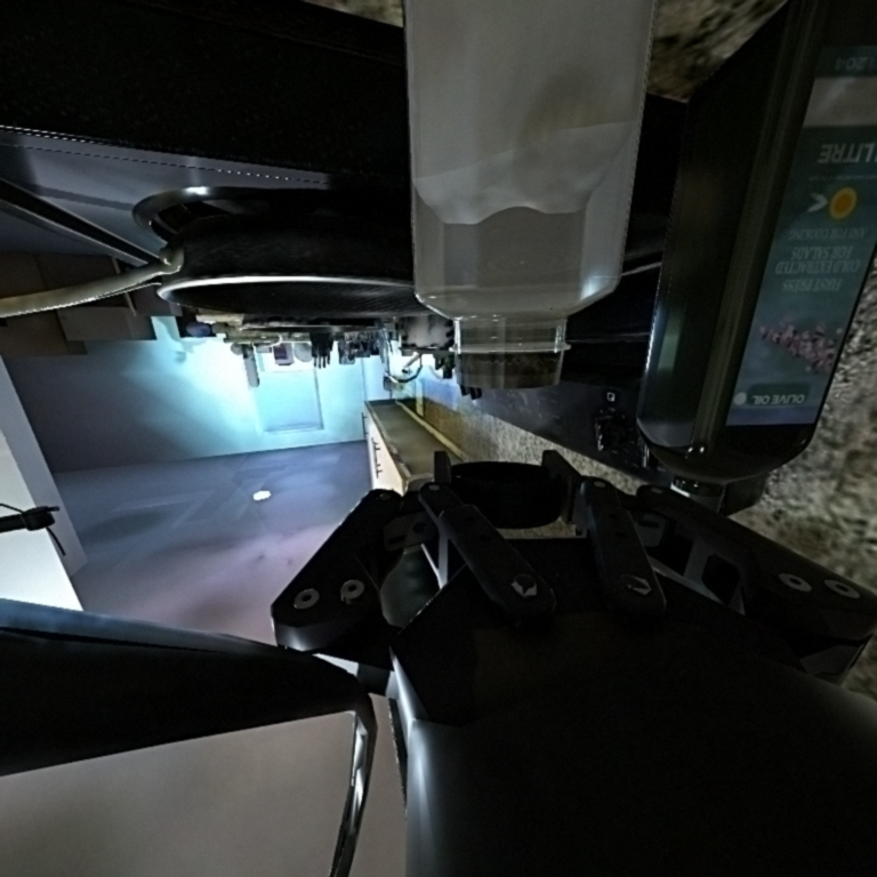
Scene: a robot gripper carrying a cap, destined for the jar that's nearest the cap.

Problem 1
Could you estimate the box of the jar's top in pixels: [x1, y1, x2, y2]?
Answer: [456, 376, 558, 389]

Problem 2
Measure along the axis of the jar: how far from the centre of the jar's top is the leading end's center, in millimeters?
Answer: 41 mm

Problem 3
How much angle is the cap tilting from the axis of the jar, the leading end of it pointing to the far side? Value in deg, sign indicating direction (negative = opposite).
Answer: 12

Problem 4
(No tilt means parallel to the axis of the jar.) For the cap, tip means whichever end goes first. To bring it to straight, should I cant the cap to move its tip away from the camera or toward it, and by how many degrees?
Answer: Tip toward the camera, 12°

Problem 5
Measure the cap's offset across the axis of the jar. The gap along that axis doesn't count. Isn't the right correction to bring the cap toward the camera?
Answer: No

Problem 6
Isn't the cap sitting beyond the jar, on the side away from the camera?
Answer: No

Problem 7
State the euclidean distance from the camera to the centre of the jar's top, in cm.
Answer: 15.9 cm

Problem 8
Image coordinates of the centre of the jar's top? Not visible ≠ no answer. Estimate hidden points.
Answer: (506, 382)

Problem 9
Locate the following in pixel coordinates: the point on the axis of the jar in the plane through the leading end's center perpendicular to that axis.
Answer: (503, 459)

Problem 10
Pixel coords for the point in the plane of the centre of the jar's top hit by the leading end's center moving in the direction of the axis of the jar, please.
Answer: (504, 386)

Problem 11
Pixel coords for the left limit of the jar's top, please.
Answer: (456, 382)

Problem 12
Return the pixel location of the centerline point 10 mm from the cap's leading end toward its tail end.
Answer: (500, 490)

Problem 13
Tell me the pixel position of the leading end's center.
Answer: (501, 470)

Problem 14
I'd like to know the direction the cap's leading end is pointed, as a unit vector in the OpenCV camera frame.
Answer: [0.00, -1.00, -0.09]

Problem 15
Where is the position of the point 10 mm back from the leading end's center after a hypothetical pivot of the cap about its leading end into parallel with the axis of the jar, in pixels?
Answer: (500, 489)
